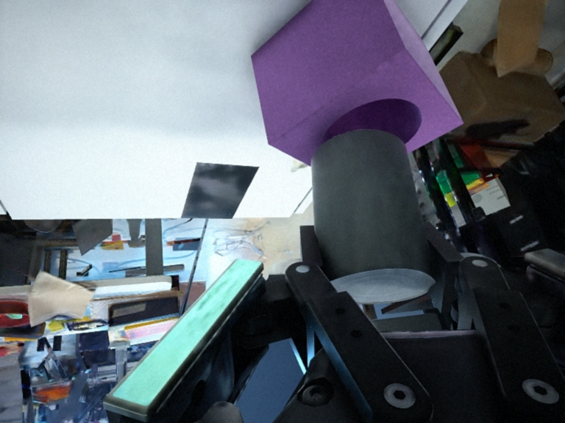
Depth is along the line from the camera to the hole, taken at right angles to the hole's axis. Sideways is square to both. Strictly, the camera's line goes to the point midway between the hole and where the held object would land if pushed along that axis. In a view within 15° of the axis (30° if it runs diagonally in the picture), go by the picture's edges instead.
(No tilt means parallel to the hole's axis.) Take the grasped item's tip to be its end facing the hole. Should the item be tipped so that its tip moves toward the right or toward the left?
Its tip should move toward the left.
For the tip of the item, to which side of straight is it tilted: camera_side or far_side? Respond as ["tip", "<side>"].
["tip", "far_side"]
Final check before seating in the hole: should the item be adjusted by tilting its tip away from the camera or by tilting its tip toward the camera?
It should be adjusted by tilting its tip 6° toward the camera.
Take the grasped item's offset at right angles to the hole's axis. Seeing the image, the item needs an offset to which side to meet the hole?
The right
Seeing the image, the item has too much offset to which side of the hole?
The left
